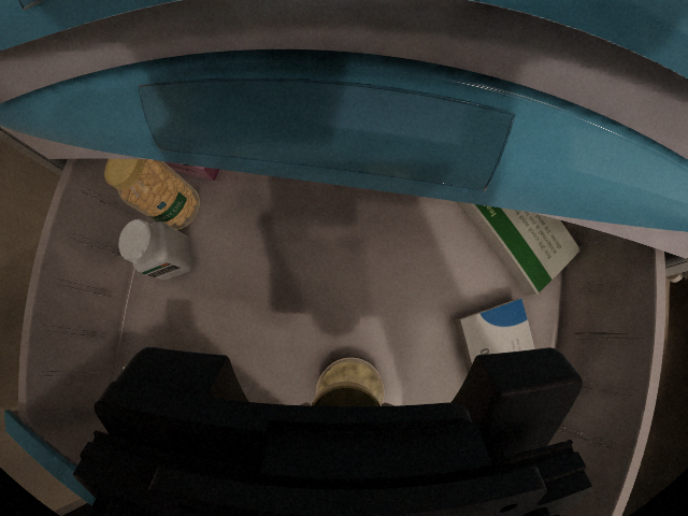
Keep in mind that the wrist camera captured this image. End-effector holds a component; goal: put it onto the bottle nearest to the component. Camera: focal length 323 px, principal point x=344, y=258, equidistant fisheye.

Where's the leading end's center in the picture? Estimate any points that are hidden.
x=345, y=415
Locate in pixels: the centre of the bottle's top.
x=348, y=401
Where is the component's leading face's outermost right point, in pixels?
x=381, y=414
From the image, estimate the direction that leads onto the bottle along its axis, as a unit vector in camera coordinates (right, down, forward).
[0.06, 0.21, 0.98]
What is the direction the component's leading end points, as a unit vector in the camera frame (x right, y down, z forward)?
[-0.01, 0.16, 0.99]
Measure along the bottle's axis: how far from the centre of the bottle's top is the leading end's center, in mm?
Unclear when looking along the axis: about 25 to 47 mm. A side view would help.
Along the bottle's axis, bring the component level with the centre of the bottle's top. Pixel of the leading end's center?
x=348, y=400
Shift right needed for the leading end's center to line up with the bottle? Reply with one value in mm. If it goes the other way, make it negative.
0
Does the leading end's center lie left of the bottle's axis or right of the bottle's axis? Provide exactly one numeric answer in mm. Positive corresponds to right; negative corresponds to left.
0
